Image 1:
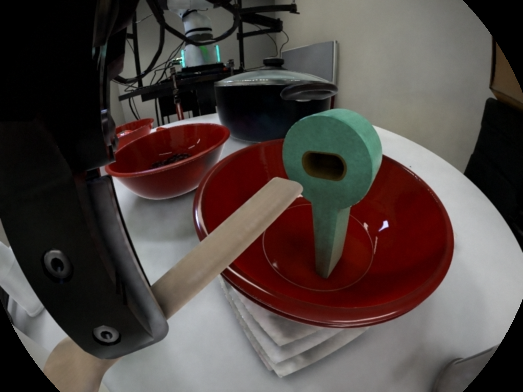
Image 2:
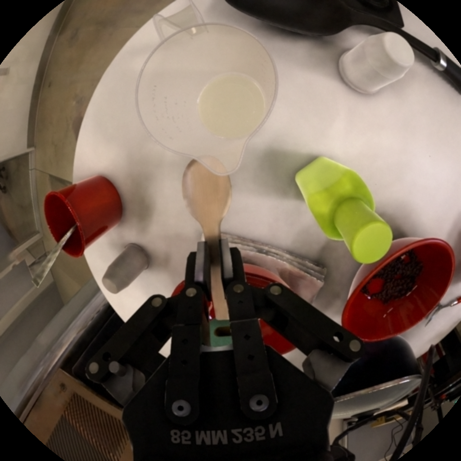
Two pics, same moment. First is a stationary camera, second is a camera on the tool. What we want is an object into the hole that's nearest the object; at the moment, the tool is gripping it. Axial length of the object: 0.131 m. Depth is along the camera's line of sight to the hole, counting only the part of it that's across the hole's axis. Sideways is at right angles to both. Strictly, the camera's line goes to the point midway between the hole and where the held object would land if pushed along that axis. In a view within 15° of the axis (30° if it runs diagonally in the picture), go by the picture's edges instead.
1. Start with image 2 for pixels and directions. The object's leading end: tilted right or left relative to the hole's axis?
left

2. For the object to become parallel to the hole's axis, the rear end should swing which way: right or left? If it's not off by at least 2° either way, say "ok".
left

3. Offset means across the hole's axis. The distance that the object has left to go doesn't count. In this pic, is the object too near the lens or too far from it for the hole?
Too near

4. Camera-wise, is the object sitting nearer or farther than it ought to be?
nearer

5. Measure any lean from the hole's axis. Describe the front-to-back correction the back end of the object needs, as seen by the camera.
Leaning toward the camera

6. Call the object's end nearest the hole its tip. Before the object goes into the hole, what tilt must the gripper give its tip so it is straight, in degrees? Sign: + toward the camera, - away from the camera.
-8°
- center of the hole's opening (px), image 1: [323, 165]
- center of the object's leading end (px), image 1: [288, 183]
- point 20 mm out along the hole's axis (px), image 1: [298, 186]
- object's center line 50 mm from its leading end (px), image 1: [169, 290]
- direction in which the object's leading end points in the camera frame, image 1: [0.67, -0.58, 0.47]
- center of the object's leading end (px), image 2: [223, 318]
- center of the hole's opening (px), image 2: [224, 331]
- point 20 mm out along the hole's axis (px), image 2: [220, 319]
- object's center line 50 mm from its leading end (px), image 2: [216, 268]
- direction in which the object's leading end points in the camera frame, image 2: [0.09, 0.96, 0.28]
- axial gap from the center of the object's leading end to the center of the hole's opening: 22 mm
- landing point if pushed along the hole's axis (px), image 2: [227, 332]
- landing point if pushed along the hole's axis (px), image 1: [317, 162]
